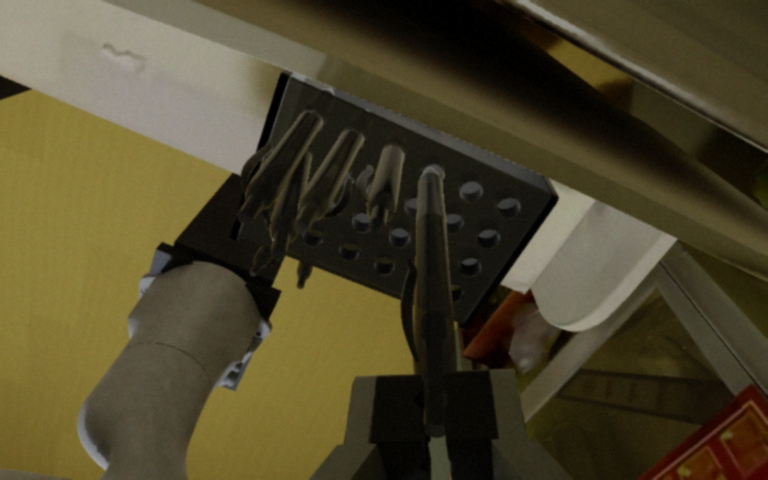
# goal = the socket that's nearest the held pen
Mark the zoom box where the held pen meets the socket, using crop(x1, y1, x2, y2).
crop(380, 110, 480, 210)
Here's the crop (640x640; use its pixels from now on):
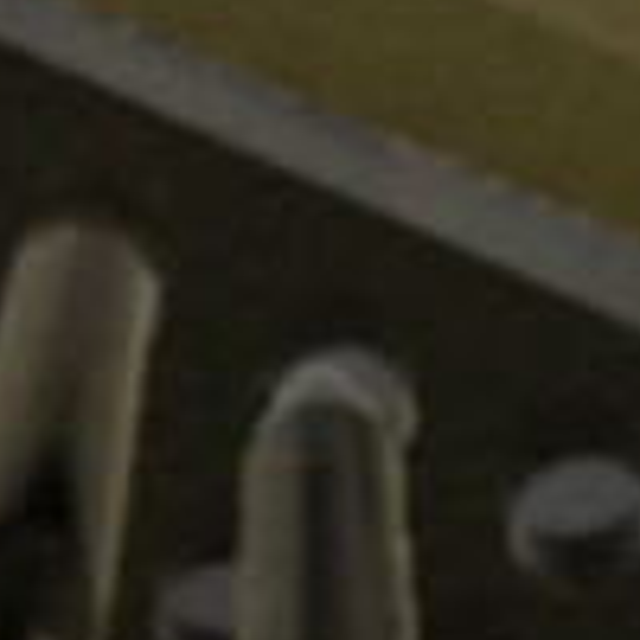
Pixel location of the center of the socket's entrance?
(339, 418)
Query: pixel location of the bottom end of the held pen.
(319, 385)
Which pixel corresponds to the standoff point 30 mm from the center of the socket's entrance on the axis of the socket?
(352, 595)
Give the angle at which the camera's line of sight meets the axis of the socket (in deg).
23
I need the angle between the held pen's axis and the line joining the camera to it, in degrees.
21
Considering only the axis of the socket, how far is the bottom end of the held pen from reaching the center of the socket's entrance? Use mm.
8 mm
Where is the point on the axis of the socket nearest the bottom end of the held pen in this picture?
(342, 463)
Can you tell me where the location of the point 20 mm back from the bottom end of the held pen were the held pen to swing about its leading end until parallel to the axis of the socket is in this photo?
(327, 501)
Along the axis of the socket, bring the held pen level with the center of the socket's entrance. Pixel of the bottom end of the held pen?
(317, 342)
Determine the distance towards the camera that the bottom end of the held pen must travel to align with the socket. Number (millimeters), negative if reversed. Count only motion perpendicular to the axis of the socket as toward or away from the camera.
-6
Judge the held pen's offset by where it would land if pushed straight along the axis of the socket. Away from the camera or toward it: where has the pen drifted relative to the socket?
Toward it
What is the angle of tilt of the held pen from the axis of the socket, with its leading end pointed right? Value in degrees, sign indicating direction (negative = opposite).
1
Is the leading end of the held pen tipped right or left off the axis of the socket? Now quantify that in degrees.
1° right
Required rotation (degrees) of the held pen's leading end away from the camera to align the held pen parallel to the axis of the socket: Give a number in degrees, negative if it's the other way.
-1
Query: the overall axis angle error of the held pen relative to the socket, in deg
1
